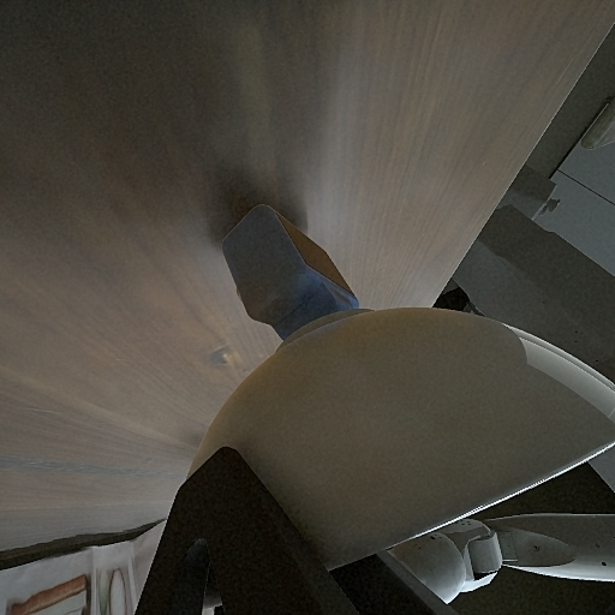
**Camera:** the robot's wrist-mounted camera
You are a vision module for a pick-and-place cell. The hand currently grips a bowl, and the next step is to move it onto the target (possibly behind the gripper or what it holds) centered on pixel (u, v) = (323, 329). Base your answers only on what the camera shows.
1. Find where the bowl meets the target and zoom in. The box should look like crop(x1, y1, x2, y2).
crop(220, 240, 510, 530)
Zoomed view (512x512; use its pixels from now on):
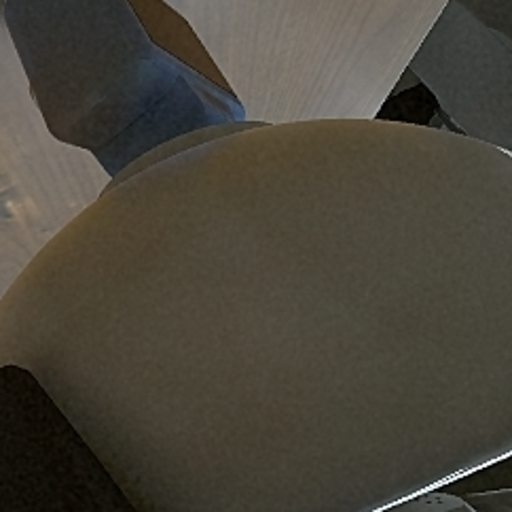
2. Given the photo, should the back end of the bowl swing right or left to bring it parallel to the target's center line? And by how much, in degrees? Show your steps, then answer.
Leading end at (195, 186)
50 mm back along its center line: (280, 389)
If it were straight, that would be at (304, 378)
The difference has a component of 25.6 px left
At about 4.72 px/mm, that's 25.6 / 4.72 = 5.4 mm
Its back end leans asin(5.4 / 50) = 6° that way, so its leading end points right
Final answer: 6° right
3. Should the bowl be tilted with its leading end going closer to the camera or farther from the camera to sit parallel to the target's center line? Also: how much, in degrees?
4° closer
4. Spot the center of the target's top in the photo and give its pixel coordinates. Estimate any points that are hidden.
(182, 158)
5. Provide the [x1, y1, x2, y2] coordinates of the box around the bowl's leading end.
[93, 120, 292, 238]
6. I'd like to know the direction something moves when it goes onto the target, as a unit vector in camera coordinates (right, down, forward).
[-0.43, -0.76, 0.49]
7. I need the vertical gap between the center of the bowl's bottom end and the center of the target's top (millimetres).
8.3
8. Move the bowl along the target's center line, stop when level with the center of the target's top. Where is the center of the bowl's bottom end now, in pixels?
(181, 161)
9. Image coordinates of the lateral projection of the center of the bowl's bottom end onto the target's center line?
(196, 183)
